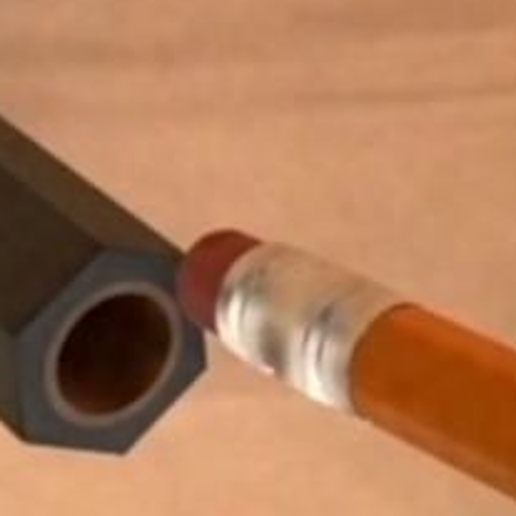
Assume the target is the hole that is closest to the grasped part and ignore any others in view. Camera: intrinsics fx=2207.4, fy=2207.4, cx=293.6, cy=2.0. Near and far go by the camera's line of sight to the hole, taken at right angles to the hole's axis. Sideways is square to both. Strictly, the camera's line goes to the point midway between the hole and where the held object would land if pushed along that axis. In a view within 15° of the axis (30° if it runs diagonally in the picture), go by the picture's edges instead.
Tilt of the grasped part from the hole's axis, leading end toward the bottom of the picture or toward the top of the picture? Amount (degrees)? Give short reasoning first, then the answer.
Leading end at [212, 274]
20 mm back along its center line: [414, 373]
If it were straight, that would be at [398, 412]
The difference has a component of 40.4 px toward the top of the picture
At about 17.17 px/mm, that's 40.4 / 17.17 = 2.4 mm
Its back end leans asin(2.4 / 20) = 7° that way, so its leading end points toward the bottom of the picture
Answer: 7 deg down
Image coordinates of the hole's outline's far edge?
[154, 384]
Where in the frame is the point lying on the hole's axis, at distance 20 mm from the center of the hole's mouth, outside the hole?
[281, 494]
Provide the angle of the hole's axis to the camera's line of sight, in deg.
42
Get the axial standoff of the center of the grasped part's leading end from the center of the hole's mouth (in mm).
6.9
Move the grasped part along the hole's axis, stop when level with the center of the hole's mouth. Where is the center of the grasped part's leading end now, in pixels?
[156, 233]
